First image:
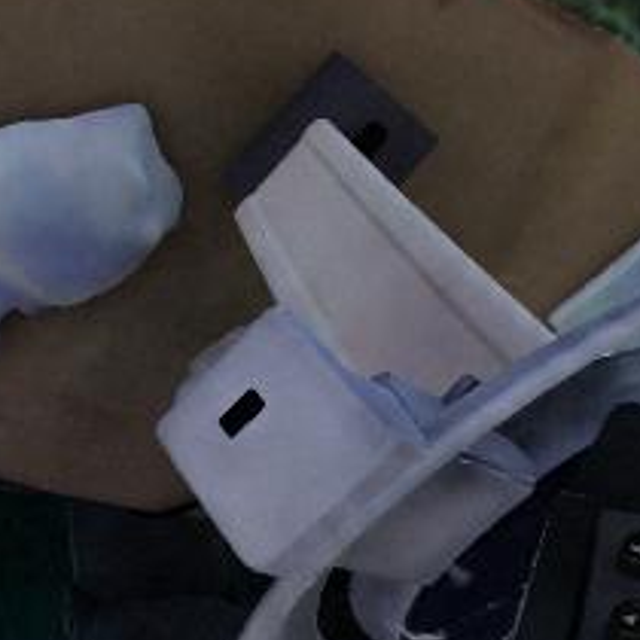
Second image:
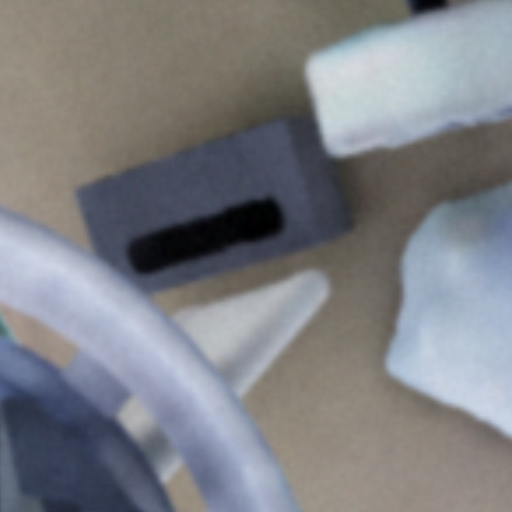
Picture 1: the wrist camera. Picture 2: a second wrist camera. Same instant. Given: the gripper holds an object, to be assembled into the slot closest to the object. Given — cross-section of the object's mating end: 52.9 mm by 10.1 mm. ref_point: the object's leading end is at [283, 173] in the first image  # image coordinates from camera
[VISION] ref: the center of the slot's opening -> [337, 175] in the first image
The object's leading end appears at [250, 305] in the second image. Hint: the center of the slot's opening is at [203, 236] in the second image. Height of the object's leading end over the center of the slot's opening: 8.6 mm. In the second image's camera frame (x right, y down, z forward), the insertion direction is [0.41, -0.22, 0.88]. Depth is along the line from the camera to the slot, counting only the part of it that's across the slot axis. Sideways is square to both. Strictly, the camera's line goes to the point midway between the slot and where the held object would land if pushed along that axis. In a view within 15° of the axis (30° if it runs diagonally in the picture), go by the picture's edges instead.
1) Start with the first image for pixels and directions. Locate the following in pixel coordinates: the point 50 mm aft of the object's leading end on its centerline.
[325, 231]

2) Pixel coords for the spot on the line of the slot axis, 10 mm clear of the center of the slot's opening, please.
[347, 185]

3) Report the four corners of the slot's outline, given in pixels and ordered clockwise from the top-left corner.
[373, 116], [392, 133], [302, 231], [281, 216]

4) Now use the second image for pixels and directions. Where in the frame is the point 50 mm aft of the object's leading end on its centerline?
[202, 348]

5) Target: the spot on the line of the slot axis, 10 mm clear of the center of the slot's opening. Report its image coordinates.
[193, 239]

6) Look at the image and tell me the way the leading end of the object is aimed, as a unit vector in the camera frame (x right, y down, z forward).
[0.39, -0.29, 0.87]

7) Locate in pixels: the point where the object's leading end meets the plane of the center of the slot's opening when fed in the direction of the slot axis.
[258, 300]

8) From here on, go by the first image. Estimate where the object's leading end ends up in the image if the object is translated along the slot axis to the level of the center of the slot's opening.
[276, 163]

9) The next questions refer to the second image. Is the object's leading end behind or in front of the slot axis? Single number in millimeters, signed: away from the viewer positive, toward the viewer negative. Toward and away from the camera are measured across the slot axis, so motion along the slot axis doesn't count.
-8.3

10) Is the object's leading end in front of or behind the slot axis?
in front

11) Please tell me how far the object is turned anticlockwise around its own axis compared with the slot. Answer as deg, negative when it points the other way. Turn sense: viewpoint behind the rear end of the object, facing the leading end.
2
